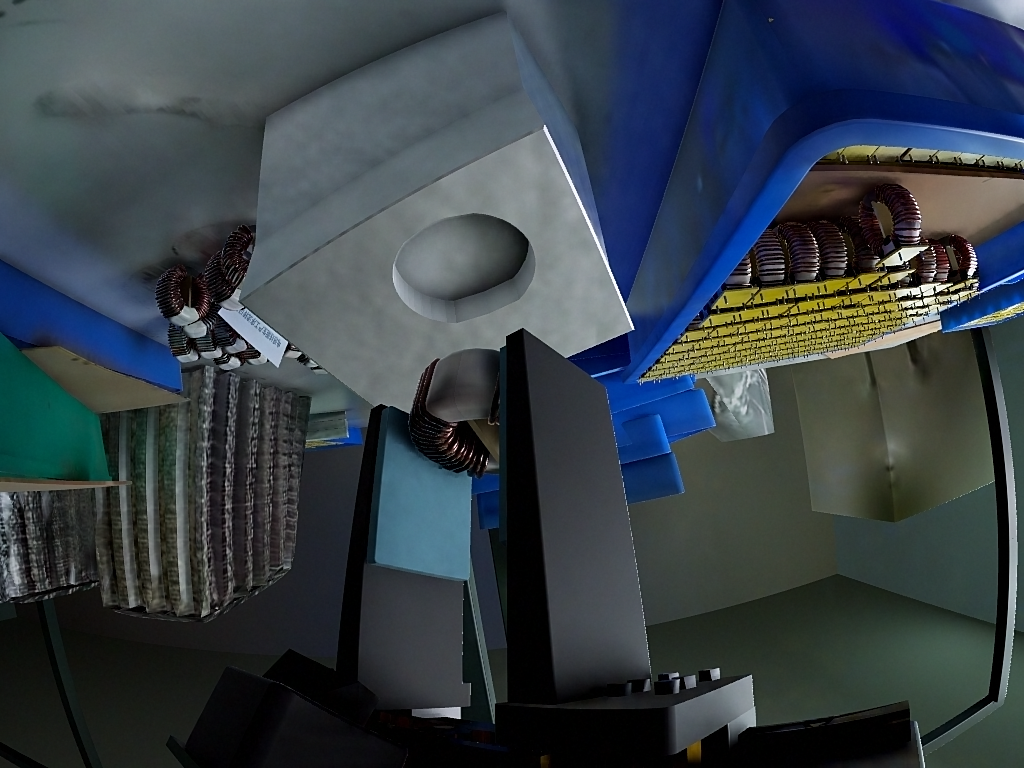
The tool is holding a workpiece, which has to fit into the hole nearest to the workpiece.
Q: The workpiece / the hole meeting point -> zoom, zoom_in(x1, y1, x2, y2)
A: zoom_in(310, 160, 720, 570)
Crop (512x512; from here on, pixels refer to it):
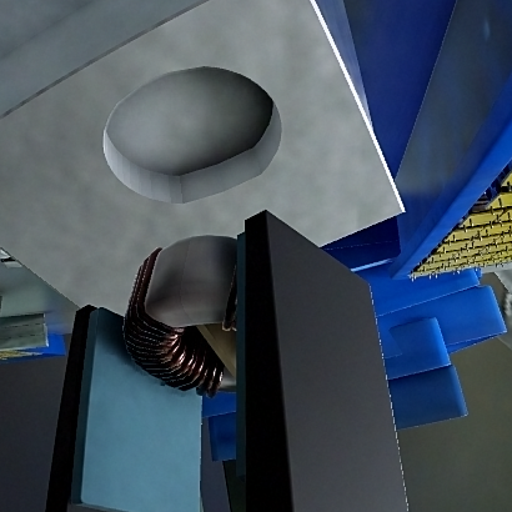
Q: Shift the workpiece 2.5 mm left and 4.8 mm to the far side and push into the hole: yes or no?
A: No. That move goes the wrong way. Swing the workpiece's back end 15° right and 2° to the far side, pivoting on its leading end. Move the workpiece 2.5 mm left and 4.8 mm to the near side. Then slide it straight in.
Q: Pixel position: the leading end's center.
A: [230, 286]
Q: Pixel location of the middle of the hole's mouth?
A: [193, 141]
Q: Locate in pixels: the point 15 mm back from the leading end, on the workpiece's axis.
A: [220, 351]
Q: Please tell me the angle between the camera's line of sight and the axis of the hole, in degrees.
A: 41°
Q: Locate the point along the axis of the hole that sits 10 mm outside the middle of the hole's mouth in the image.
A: [198, 170]
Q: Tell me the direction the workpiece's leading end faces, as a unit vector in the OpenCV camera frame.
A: [0.10, -0.79, 0.61]
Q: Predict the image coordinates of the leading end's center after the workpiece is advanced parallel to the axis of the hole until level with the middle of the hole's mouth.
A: [206, 154]
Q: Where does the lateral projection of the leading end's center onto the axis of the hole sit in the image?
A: [215, 274]
